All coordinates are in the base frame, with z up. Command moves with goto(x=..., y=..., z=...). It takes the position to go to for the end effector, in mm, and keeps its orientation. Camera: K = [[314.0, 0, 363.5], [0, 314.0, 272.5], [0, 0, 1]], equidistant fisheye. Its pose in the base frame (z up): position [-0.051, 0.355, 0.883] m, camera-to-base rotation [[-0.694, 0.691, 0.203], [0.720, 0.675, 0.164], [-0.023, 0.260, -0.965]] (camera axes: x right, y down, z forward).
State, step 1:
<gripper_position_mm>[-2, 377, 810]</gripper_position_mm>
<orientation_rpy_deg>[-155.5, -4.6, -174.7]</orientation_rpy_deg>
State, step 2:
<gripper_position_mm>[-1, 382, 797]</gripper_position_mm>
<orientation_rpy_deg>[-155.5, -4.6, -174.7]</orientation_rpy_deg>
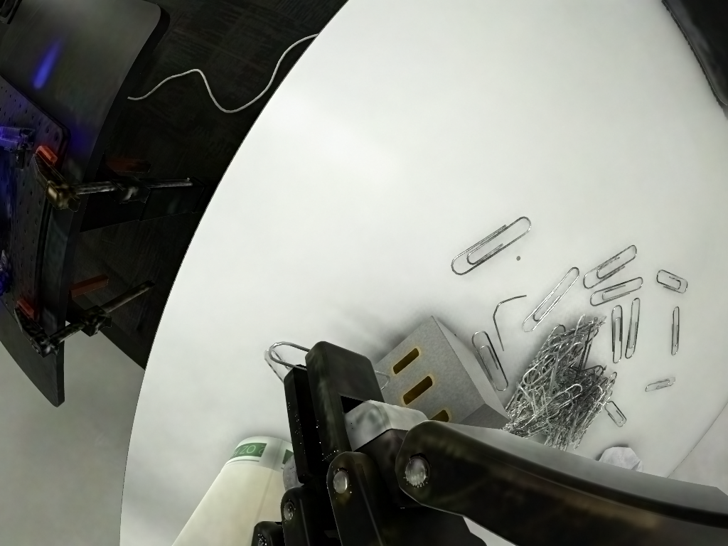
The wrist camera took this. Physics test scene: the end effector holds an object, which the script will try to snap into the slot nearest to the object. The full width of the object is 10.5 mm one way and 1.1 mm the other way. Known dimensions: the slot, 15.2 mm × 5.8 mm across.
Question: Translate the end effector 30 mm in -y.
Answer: goto(x=-1, y=352, z=797)
